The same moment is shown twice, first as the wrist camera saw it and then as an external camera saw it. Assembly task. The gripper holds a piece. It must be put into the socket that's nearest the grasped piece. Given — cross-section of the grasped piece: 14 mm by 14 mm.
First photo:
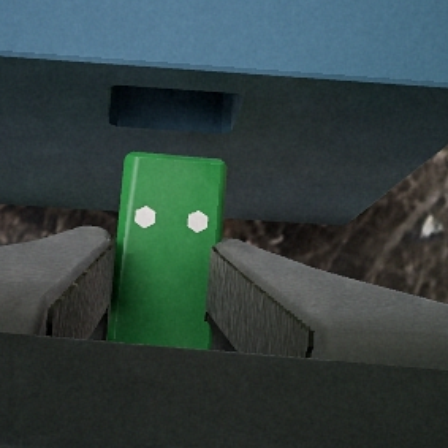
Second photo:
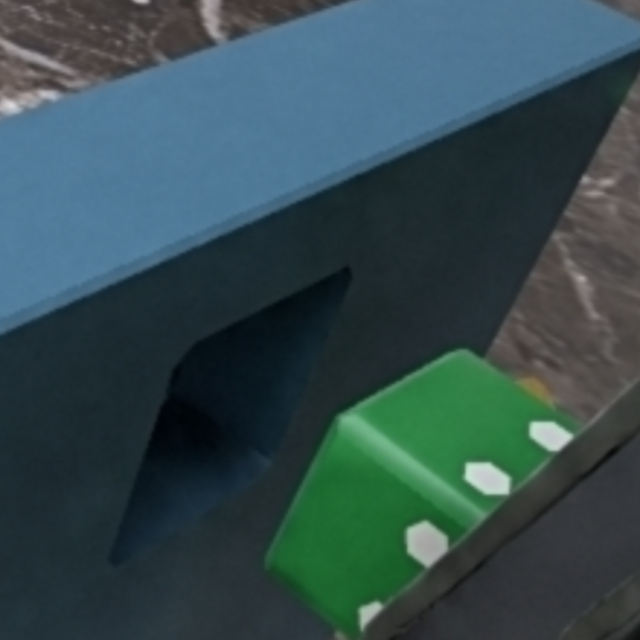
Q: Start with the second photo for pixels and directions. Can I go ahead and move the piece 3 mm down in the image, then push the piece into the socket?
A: No. Swing the piece's tail end 2° up in the image, pivoting on its leading end. Then make that move, and push it straight in.
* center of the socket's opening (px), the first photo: (173, 111)
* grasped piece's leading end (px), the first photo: (174, 165)
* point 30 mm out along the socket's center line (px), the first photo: (161, 314)
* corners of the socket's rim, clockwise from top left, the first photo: (107, 84), (246, 93), (229, 134), (108, 126)
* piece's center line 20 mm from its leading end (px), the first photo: (163, 306)
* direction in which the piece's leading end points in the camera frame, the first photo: [0.08, -0.97, 0.25]
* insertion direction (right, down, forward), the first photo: [0.05, -0.96, 0.28]
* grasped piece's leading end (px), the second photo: (355, 456)
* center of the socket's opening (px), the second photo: (228, 420)
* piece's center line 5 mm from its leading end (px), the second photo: (415, 502)
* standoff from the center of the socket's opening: 9 mm
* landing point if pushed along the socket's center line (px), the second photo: (247, 382)
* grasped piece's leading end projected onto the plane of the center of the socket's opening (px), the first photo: (177, 104)
